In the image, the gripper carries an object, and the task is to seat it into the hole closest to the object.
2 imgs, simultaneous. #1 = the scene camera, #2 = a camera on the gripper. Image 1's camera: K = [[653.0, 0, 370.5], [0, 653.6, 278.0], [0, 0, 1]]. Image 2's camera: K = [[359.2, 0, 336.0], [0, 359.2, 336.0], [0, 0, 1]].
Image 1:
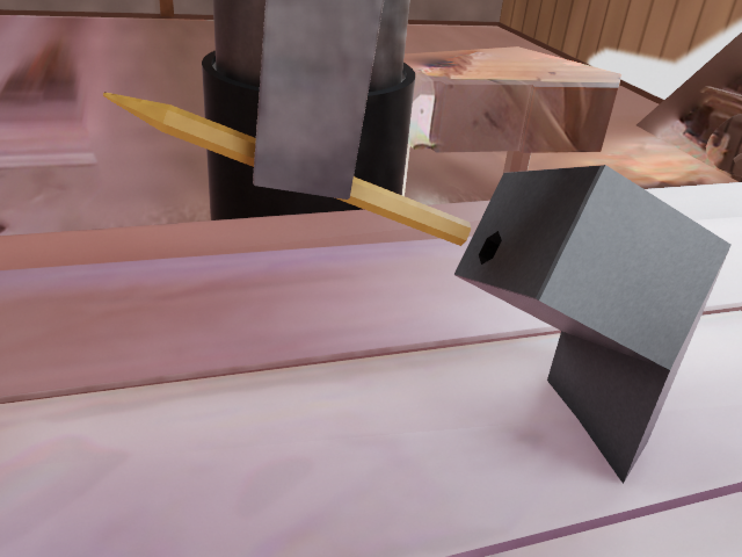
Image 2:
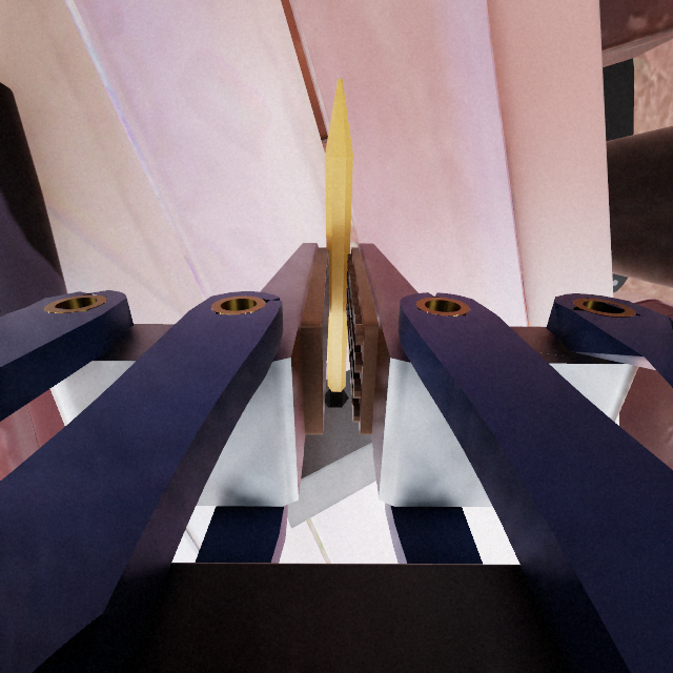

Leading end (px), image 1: (465,234)
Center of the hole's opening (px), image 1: (489,247)
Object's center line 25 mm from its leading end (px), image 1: (373,198)
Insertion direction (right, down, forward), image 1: [0.86, 0.43, 0.29]
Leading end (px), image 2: (336,385)
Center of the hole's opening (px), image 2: (335,397)
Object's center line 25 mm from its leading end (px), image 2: (337,331)
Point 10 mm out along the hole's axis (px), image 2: (335,381)
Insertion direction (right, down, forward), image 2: [0.01, 0.69, 0.73]
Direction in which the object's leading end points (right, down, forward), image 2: [-0.01, 0.78, 0.63]
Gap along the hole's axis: 7 mm
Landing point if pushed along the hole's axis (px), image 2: (336,397)
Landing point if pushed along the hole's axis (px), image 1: (489,247)

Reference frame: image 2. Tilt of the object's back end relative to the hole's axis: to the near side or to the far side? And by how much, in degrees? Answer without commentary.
8° to the far side

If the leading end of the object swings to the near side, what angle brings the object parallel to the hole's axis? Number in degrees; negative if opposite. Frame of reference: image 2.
-8

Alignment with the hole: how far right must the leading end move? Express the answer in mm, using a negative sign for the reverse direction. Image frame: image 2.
0

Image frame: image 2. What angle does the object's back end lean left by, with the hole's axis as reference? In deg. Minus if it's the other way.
-1

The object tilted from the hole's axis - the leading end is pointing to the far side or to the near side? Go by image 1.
Near side

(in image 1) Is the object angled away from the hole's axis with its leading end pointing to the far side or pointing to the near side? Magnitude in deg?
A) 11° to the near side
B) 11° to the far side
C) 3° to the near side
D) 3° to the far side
C

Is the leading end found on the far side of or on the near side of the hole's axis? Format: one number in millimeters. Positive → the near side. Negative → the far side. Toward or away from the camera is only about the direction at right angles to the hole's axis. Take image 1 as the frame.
0
